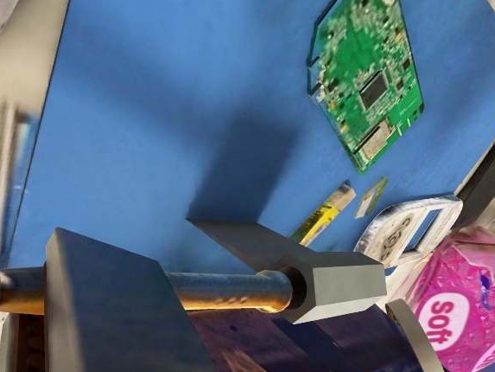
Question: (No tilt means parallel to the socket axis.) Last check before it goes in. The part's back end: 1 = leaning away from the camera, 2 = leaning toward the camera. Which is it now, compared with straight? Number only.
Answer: 2

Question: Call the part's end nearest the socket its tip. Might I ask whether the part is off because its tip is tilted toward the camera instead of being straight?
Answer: No

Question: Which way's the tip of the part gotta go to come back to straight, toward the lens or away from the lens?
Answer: Toward

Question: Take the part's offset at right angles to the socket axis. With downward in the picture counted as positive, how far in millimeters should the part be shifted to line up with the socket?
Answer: -0.7 mm

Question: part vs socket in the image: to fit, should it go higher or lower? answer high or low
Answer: high

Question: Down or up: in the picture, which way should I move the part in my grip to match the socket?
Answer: up

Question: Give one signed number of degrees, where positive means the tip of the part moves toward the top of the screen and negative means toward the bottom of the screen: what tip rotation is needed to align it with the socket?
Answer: 3.0

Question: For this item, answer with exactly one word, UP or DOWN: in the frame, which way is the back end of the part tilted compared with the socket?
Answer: UP

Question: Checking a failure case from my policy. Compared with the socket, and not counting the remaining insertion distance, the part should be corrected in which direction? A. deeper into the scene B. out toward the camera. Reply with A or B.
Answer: B

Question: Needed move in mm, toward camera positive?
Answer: 4.7 mm

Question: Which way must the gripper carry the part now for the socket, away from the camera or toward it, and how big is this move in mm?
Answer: Toward the camera, 4.7 mm.
